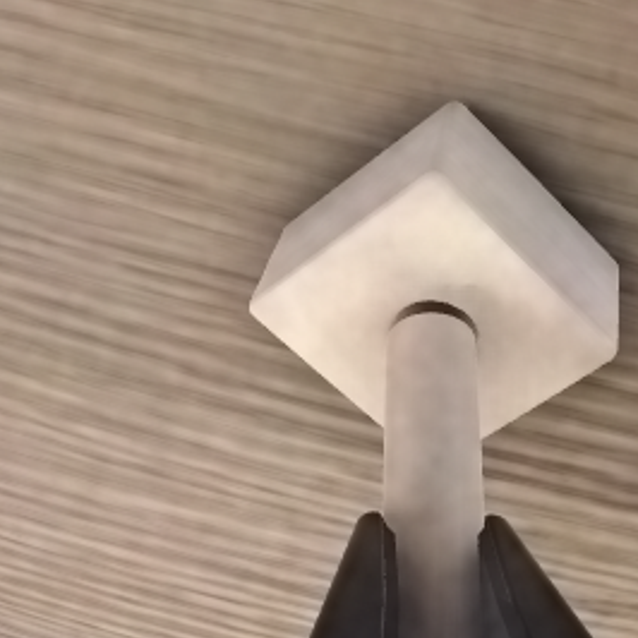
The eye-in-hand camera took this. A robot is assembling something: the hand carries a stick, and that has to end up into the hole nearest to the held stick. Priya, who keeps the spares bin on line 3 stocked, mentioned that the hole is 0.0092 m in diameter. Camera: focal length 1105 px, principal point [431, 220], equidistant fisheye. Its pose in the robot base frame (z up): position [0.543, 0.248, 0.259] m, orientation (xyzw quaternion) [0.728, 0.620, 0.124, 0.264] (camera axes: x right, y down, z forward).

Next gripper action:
Swing the stick's rear end 11 degrees left and 8 degrees to the near side, pivoting on its leading end. Move the stick 4 mm to the far side. Then guide it straight in.

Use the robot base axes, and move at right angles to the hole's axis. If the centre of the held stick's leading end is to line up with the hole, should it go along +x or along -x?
+x

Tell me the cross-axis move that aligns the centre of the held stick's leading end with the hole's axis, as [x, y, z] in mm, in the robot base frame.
[4.2, -1.3, 0.0]

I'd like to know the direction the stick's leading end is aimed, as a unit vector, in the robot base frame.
[-0.20, -0.12, -0.97]

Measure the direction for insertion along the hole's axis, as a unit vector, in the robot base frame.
[0.00, 0.00, -1.00]

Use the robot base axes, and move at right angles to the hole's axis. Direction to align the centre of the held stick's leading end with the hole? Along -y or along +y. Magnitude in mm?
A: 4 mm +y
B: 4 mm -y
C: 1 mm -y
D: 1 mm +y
C
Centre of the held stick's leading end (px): [430, 340]
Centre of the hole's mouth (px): [434, 339]
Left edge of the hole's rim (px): [390, 328]
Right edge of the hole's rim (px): [477, 349]
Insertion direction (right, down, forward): [0.15, -0.54, 0.83]
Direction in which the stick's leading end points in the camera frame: [-0.01, -0.68, 0.73]
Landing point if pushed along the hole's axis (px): [438, 307]
